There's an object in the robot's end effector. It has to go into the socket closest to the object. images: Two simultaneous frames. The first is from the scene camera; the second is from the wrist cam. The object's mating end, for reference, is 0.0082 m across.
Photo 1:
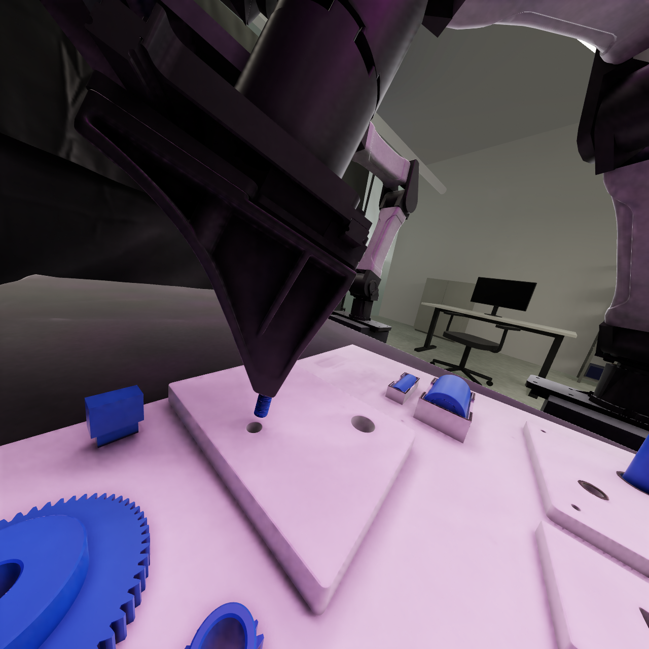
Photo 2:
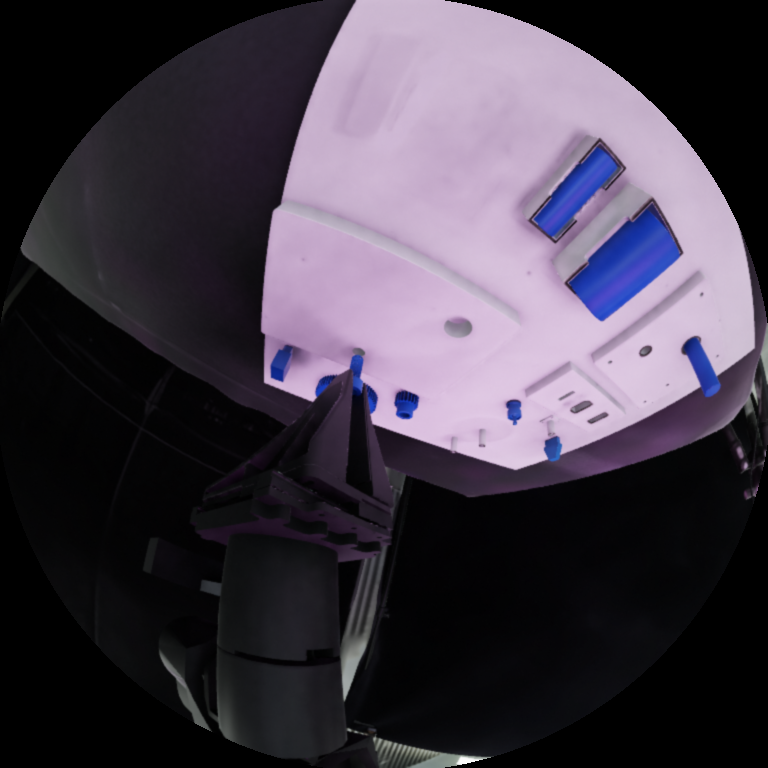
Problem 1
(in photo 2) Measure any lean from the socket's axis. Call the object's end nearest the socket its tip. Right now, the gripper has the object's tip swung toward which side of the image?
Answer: Left
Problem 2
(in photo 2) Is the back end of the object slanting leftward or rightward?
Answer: It slants rightward.
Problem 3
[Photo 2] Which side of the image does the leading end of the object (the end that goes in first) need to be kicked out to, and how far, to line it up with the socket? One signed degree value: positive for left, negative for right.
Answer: -5°
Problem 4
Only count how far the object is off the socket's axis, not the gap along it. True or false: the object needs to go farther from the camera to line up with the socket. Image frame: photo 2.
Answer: True
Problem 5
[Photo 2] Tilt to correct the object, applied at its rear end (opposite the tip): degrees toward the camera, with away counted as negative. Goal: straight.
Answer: -6°
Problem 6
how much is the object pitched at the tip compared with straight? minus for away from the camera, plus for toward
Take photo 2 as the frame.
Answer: -6°
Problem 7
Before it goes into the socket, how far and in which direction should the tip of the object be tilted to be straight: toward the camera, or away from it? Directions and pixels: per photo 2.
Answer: 6° toward the camera
